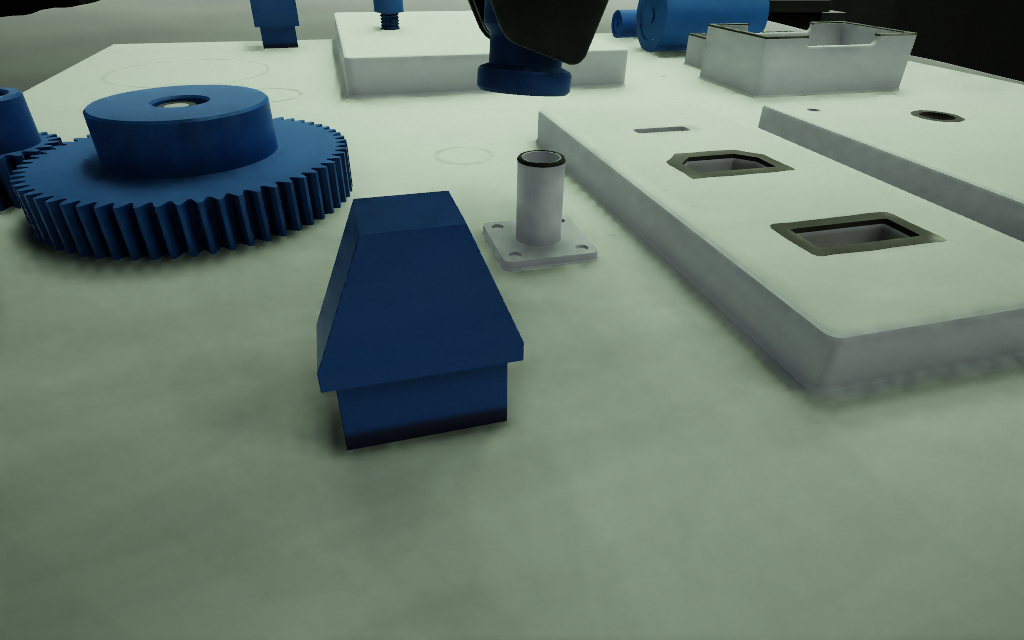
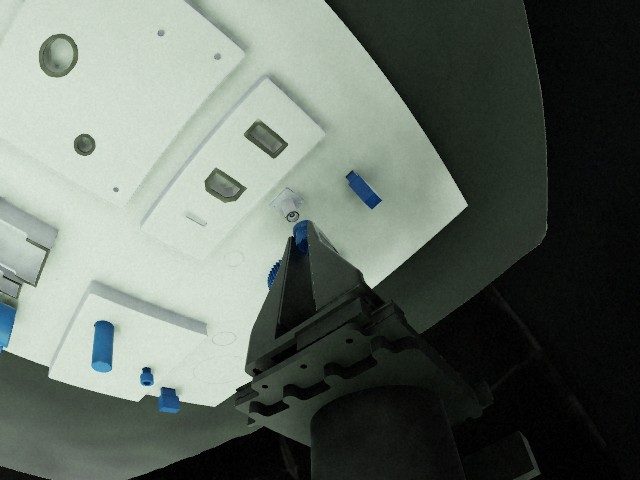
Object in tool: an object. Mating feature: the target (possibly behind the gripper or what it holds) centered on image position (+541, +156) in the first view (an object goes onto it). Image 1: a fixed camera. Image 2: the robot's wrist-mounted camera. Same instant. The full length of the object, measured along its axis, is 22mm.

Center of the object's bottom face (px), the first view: [523, 91]
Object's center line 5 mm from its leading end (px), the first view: [525, 57]
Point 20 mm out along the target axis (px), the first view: [546, 27]
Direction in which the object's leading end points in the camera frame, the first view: [-0.07, 0.90, 0.43]
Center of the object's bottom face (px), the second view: [304, 229]
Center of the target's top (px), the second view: [293, 217]
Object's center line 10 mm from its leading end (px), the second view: [307, 240]
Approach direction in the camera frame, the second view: [-0.33, -0.63, 0.70]
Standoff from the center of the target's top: 11.2 mm
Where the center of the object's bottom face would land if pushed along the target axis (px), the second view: [299, 218]
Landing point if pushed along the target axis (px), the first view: [521, 161]
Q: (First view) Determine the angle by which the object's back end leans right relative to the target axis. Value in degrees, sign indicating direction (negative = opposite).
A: 3
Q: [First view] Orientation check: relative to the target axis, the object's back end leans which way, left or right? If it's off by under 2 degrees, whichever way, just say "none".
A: Right
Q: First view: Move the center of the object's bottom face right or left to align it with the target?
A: Right
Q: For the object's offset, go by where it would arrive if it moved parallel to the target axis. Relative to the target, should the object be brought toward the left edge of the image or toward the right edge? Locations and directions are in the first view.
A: It should be brought toward the right edge.
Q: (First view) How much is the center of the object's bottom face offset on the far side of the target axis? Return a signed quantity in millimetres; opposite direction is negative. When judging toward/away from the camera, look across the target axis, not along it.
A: -2.9
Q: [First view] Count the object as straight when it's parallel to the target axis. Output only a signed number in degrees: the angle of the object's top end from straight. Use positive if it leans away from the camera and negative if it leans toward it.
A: 7
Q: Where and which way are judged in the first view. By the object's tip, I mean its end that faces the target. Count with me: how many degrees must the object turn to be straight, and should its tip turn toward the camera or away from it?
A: 7 degrees, away from the camera.
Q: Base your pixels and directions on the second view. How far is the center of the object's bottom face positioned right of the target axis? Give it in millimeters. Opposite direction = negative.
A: 3.3
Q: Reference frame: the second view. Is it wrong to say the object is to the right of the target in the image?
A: No
